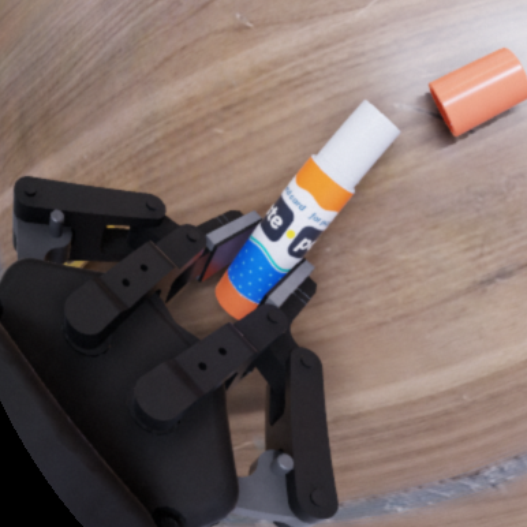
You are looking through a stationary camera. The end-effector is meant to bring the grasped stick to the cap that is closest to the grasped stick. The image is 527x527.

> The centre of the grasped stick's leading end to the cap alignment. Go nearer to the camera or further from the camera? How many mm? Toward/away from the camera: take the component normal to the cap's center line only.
Unclear from this view: somewhere between 23.0 mm nearer and 3.0 mm further. A closer look or another angle would help.

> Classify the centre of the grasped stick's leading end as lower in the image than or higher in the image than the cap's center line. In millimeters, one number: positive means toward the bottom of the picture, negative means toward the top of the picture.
-9.4

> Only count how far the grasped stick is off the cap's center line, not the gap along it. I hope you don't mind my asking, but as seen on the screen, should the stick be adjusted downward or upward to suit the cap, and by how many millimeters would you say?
Downward, 9.4 mm

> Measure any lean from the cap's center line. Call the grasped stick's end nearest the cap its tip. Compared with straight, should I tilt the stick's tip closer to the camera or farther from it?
Closer to the camera.
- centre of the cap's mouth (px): x=441, y=110
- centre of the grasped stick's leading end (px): x=382, y=116
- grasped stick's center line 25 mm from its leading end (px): x=343, y=161
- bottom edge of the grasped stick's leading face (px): x=400, y=132
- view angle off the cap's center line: 85°

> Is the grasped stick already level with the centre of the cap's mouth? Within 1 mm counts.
no
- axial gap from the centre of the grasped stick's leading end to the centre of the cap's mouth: 22.8 mm
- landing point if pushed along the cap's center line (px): x=430, y=90
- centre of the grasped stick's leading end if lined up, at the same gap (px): x=392, y=136
